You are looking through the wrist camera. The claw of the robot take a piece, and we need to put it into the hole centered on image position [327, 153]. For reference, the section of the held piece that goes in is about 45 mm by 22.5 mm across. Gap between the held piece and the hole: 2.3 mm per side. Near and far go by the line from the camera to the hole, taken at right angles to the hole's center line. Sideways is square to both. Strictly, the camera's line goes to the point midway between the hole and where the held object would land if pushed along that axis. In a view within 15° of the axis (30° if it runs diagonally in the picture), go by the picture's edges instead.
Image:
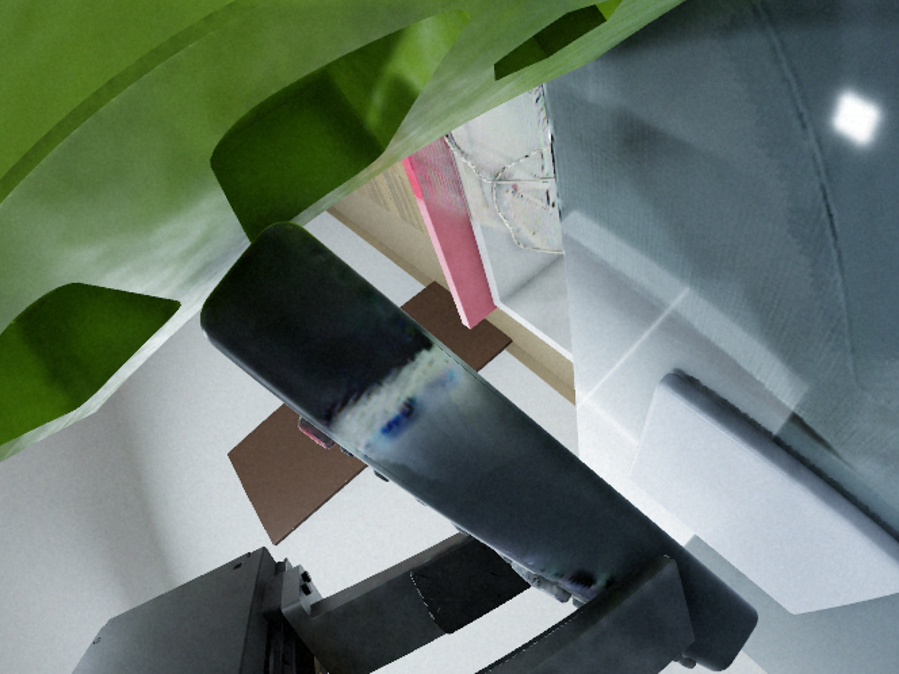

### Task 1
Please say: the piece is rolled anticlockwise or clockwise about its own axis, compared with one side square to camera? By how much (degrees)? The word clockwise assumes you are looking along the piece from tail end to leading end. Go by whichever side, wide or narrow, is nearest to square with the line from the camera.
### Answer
2° clockwise

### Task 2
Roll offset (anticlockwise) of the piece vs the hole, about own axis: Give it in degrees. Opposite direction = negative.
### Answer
-2

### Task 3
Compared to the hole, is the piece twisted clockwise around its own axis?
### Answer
Yes

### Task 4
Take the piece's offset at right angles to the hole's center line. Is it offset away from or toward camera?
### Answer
Away

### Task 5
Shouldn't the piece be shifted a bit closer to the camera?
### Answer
Yes

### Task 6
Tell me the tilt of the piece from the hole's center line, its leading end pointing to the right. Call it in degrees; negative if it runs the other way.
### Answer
-13

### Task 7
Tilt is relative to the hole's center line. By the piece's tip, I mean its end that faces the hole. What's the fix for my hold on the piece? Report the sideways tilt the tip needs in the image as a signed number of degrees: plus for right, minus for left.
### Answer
13°

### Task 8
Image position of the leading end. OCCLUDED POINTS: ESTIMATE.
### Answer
[247, 283]

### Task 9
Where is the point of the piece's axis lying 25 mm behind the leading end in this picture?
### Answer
[348, 365]

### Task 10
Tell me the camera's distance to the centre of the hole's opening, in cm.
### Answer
6.2 cm

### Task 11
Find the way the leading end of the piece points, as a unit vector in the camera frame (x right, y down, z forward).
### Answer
[-0.73, -0.60, -0.33]

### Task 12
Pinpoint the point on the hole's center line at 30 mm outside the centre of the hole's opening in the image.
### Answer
[463, 340]

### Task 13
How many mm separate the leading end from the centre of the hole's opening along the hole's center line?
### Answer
3 mm

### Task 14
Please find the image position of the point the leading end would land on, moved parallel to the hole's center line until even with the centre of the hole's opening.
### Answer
[238, 270]

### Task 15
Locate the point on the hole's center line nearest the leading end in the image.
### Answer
[341, 171]

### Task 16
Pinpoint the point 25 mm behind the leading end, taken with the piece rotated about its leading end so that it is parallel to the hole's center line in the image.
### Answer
[327, 385]
